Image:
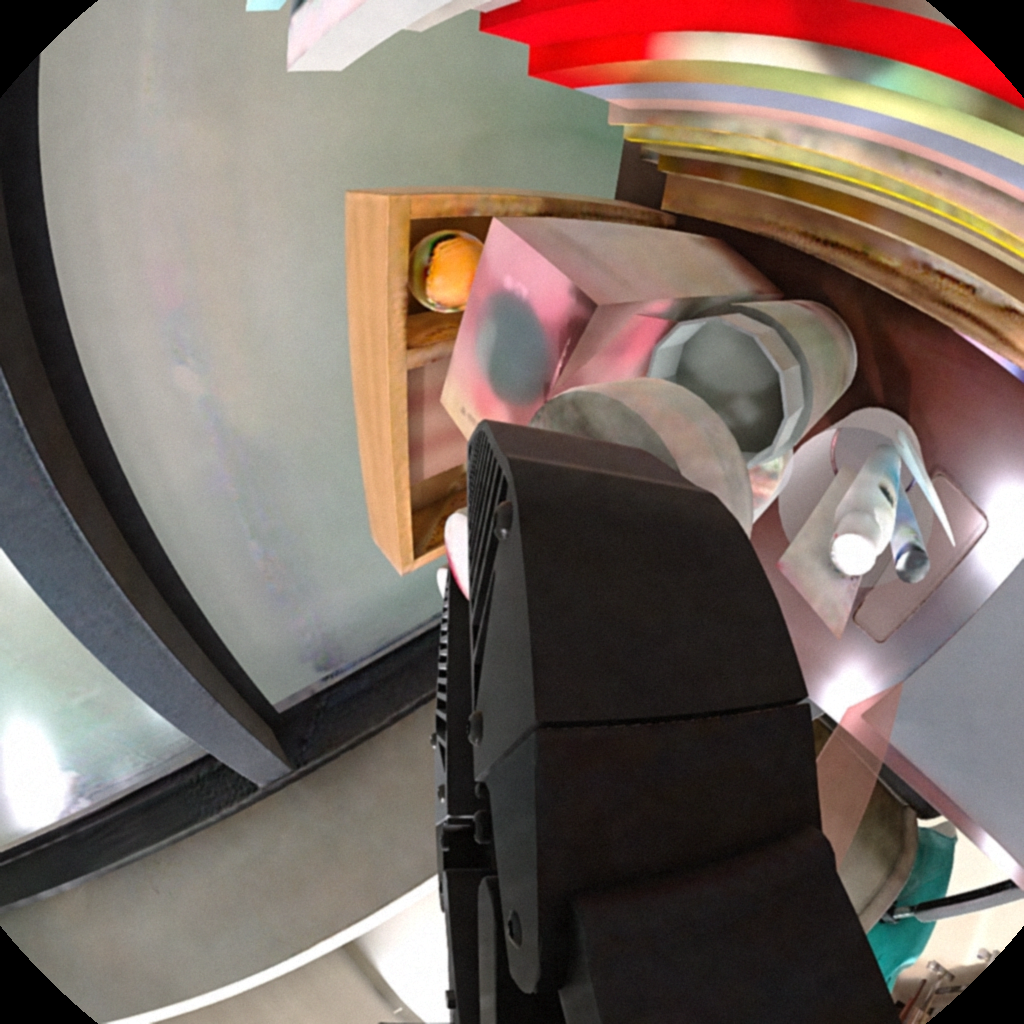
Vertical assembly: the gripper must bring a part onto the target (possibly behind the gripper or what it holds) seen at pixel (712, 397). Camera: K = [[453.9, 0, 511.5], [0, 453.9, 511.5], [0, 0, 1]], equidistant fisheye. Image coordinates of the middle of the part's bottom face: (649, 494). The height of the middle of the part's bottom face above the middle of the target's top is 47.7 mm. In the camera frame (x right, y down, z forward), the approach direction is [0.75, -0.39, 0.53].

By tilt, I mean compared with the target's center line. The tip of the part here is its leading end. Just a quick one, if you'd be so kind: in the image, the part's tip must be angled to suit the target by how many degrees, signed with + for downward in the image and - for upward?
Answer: -8°
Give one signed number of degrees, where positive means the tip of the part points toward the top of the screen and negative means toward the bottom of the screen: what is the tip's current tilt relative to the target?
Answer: -8
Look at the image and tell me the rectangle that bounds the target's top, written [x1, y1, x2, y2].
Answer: [646, 316, 787, 473]
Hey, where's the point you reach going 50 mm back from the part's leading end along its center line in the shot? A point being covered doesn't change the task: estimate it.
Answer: (490, 554)
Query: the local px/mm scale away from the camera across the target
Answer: 2.5
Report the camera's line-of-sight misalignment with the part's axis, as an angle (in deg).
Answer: 41°
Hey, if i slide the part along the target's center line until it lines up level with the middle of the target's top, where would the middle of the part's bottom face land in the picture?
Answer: (724, 443)
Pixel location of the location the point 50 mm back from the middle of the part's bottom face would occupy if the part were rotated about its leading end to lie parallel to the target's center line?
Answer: (505, 586)
